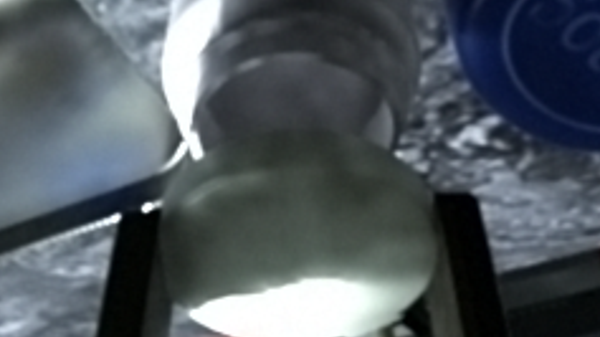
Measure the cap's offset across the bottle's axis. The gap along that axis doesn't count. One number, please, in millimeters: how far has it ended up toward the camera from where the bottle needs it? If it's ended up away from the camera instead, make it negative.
-2 mm

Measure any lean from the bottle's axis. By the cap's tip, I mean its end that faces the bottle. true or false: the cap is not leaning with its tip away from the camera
false

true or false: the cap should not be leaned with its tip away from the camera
true

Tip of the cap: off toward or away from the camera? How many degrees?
Away, 2.2°
